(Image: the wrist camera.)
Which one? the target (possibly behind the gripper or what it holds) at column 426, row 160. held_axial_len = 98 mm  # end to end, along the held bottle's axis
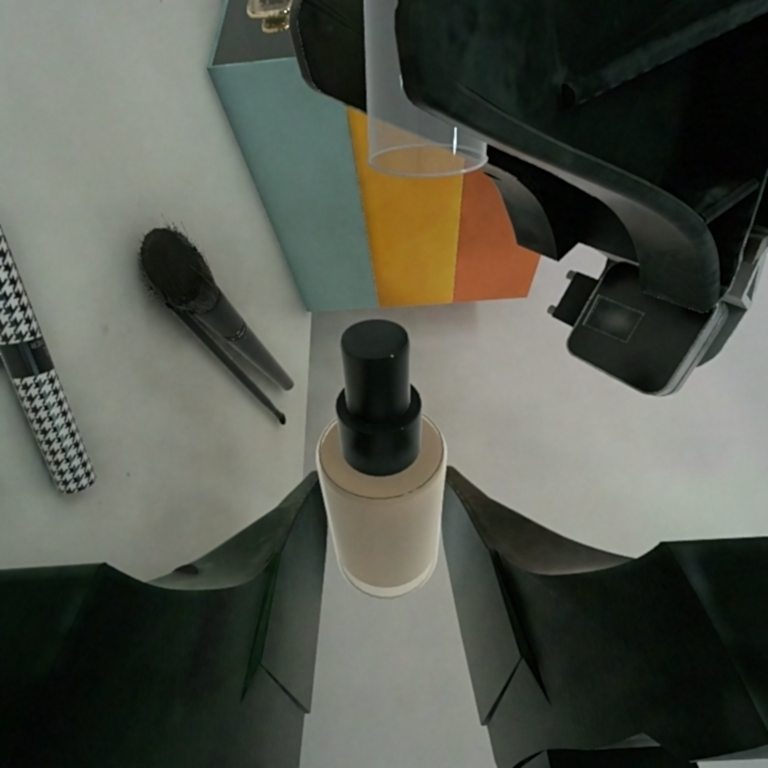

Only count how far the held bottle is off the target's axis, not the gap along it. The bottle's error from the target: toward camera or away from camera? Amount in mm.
Toward camera, 8.6 mm.
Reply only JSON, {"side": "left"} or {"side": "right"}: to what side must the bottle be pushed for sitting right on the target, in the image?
{"side": "right"}
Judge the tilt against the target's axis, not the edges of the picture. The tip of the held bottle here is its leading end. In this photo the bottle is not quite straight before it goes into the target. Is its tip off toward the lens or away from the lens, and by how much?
Toward the lens, 2°
